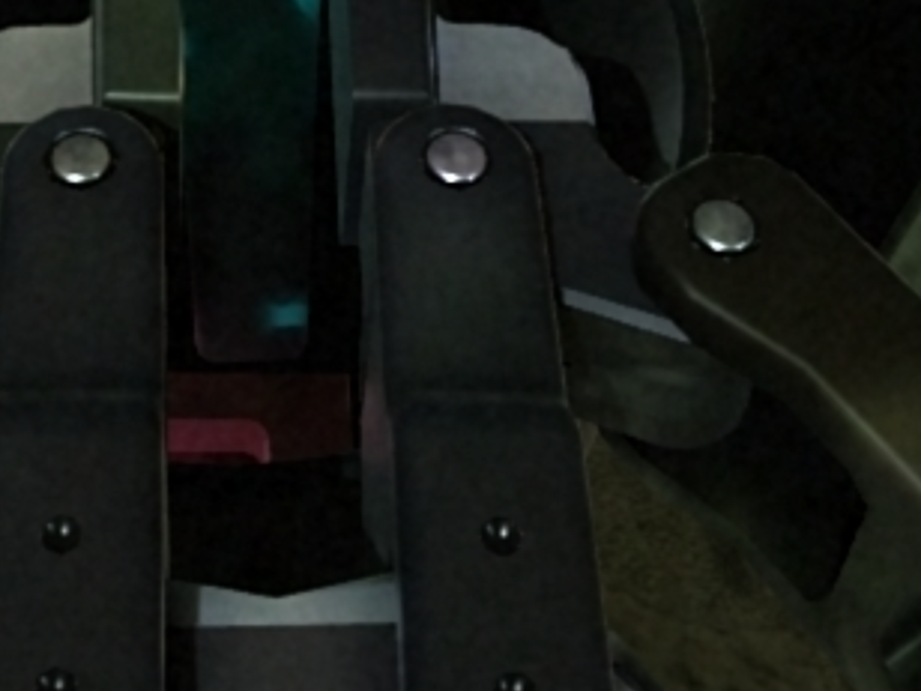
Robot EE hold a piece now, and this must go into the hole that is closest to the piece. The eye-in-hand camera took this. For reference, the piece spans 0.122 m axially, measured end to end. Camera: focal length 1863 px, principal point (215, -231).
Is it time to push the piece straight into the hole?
No. Swing the piece's tail end 2.5 degrees right and 7.4 degrees away from the camera, pivoting on its lower end. Move the piece 4.3 mm left and 3.5 mm toward the camera. Then push it straight in.

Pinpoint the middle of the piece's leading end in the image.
(251, 335)

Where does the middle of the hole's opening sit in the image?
(209, 450)

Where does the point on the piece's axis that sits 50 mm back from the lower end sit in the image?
(253, 172)

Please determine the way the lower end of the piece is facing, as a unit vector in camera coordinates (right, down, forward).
[0.01, 0.63, 0.78]

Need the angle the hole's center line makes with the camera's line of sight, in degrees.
26.2 degrees

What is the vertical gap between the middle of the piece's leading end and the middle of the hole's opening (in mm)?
29.0 mm

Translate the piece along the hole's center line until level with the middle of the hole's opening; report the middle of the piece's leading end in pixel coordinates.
(240, 432)

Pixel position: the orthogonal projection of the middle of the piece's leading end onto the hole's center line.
(218, 354)
